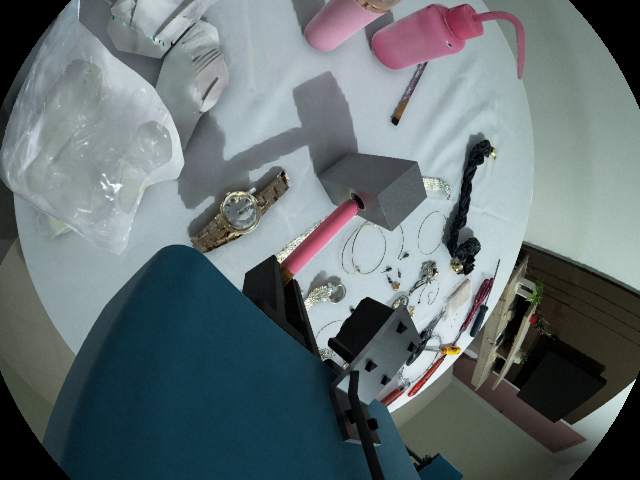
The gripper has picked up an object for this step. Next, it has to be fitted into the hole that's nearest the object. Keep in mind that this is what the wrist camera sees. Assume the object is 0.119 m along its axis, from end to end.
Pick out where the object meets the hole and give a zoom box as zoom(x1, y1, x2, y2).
zoom(300, 160, 400, 260)
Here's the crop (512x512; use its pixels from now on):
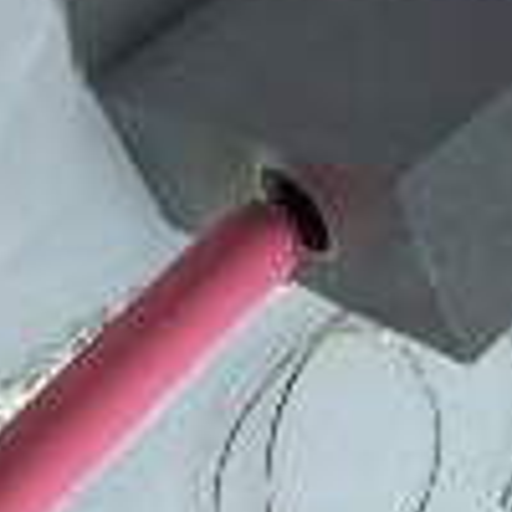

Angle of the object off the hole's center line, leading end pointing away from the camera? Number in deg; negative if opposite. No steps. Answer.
8

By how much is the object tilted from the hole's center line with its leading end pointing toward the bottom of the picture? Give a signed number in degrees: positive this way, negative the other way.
-4

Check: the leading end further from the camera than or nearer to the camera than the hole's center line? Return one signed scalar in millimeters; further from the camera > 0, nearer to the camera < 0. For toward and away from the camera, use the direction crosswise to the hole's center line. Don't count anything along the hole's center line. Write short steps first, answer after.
Leading end at [285, 217], hole at [294, 210]
Gap along the axis ≈ 1.9 mm
Pushed straight in, it lands at [294, 209]
Its miss has a component of 0.4 px nearer to the camera
Scale that way ≈ 2.57 px/mm
Offset = 0.4 / 2.57 = 0.2 mm
Final answer: -0.2

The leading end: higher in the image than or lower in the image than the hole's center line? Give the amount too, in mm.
Higher, 0.2 mm

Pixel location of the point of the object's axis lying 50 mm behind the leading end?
[42, 456]

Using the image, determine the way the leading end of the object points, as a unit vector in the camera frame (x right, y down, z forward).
[0.68, -0.68, 0.28]

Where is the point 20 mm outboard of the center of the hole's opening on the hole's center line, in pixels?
[193, 295]

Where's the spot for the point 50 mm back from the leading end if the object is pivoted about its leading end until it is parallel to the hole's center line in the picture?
[17, 440]

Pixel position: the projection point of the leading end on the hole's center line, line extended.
[285, 218]
